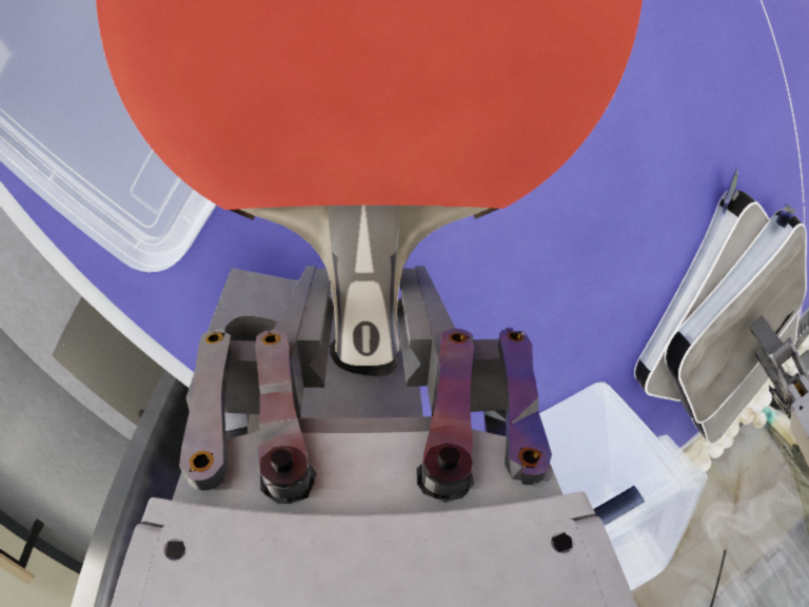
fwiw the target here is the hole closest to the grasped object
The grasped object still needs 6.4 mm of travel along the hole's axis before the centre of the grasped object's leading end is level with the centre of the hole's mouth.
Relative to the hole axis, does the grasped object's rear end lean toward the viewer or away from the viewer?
toward
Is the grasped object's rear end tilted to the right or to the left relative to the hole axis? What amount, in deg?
left, 12°
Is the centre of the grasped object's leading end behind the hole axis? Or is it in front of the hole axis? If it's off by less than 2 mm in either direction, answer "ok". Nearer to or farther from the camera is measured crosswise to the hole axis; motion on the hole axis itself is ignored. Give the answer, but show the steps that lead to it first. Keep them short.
Leading end at [366, 347], hole at [364, 354]
Gap along the axis ≈ 6.4 mm
Pushed straight in, it lands at [364, 354]
Its miss has a component of 0.1 px toward the viewer
Scale that way ≈ 1.36 px/mm
Offset = 0.1 / 1.36 = 0.1 mm
Answer: ok
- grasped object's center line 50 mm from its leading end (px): [365, 287]
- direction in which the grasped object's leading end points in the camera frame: [-0.06, 0.62, 0.78]
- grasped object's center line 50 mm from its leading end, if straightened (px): [393, 279]
